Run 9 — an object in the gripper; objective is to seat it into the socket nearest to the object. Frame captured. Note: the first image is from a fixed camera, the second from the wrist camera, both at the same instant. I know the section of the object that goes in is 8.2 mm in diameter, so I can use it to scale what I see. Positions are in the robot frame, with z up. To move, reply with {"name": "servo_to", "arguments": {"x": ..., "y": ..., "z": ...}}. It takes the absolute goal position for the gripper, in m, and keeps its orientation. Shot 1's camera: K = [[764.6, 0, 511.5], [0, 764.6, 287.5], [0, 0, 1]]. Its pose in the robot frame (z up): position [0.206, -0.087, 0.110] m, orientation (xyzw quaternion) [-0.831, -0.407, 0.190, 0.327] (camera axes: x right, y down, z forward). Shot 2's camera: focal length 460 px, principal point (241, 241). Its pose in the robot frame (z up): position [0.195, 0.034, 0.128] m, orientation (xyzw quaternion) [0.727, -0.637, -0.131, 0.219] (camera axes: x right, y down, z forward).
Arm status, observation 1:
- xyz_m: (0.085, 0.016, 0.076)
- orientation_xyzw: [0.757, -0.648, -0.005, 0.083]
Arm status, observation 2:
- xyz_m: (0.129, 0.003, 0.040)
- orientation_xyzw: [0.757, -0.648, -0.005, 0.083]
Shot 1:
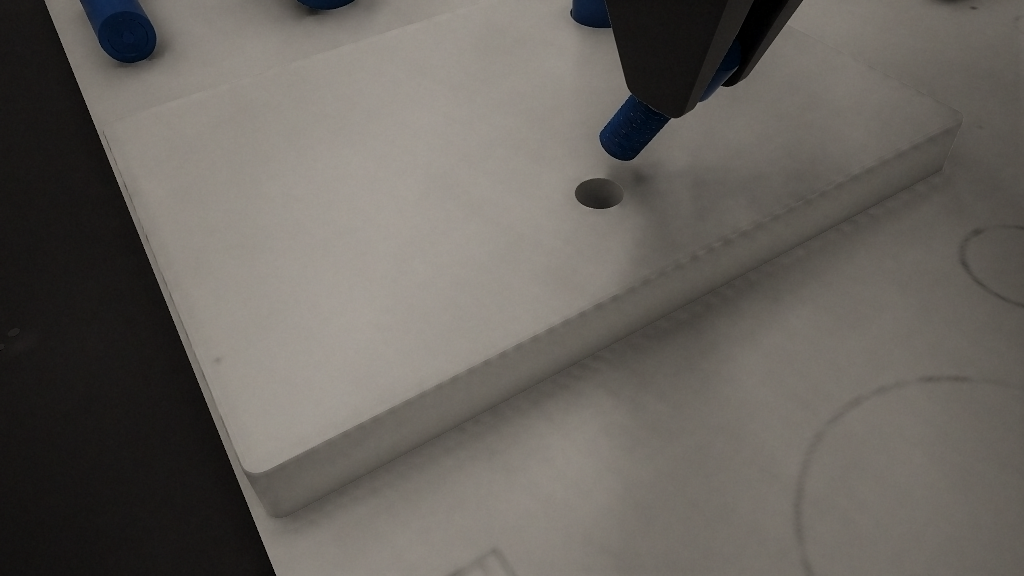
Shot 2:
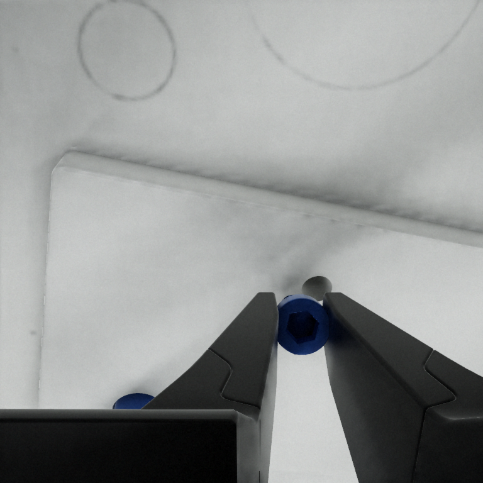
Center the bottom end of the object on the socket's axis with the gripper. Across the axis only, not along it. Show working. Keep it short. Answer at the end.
Now at (0.129, 0.003, 0.040)
Move by (0.004, -0.007, 0.000)
x: 0.129 + 0.004 = 0.133
y: 0.003 - 0.007 = -0.004
z: 0.040 + 0.000 = 0.040
=> {"name": "servo_to", "arguments": {"x": 0.133, "y": -0.004, "z": 0.040}}
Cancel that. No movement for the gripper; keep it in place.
{"name": "servo_to", "arguments": {"x": 0.129, "y": 0.003, "z": 0.040}}
